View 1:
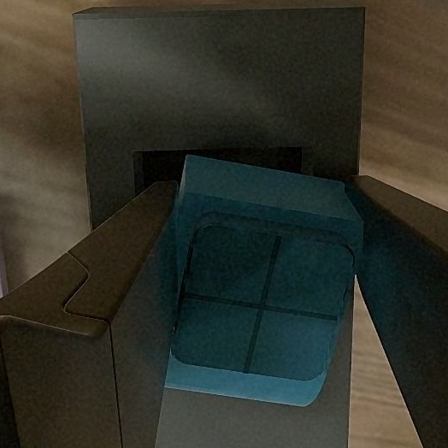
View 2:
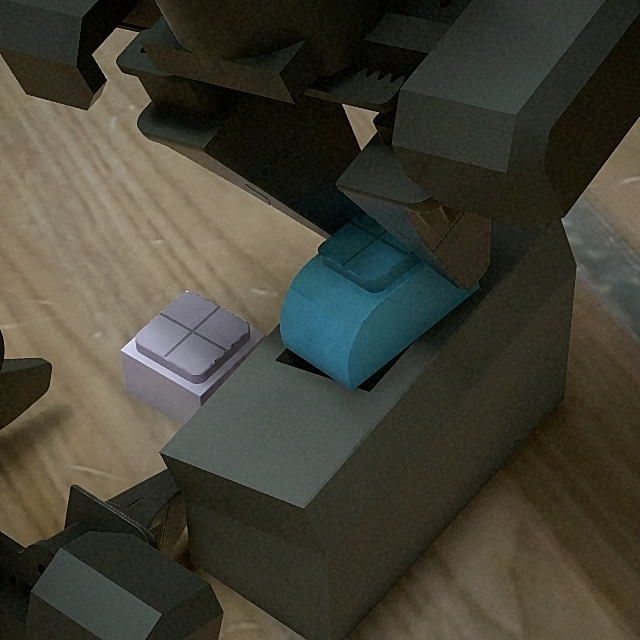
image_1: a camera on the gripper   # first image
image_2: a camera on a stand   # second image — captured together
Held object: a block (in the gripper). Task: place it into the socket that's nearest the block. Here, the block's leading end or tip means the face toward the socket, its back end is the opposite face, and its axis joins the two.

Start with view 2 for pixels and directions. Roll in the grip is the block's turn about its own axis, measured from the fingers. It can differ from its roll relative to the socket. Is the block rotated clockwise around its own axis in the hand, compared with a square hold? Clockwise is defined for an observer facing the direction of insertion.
yes
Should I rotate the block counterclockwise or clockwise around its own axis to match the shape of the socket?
counterclockwise
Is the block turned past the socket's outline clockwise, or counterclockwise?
clockwise
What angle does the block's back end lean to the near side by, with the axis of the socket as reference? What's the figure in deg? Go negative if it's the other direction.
+1
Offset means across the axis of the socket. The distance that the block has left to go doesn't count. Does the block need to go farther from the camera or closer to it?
Farther from the camera, by 3.2 mm.
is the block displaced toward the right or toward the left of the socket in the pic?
toward the right
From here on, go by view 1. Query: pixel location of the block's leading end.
[240, 274]
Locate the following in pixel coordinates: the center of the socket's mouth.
[225, 267]
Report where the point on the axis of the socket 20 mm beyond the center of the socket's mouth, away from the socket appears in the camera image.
[228, 324]
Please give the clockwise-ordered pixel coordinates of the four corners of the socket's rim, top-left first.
[132, 151], [313, 146], [308, 370], [146, 376]
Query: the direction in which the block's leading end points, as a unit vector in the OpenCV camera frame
[-0.04, -0.26, 0.96]
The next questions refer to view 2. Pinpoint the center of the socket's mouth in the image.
[377, 314]
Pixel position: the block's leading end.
[381, 317]
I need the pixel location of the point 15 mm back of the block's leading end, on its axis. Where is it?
[365, 277]
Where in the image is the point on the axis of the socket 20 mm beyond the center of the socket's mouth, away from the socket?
[354, 261]
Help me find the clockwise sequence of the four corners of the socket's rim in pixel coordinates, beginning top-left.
[383, 242], [479, 268], [369, 392], [274, 360]
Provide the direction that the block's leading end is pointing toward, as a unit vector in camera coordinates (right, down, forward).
[0.31, 0.71, 0.63]
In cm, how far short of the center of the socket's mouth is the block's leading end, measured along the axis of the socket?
0.10 cm
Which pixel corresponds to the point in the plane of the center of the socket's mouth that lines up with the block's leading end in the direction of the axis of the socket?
[382, 319]
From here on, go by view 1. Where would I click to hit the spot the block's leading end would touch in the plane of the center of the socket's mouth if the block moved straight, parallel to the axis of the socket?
[240, 272]
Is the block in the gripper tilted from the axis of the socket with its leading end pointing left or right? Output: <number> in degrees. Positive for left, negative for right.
+1
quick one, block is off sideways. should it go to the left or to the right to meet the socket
to the left
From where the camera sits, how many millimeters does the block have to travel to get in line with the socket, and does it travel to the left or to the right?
3.0 mm, to the left
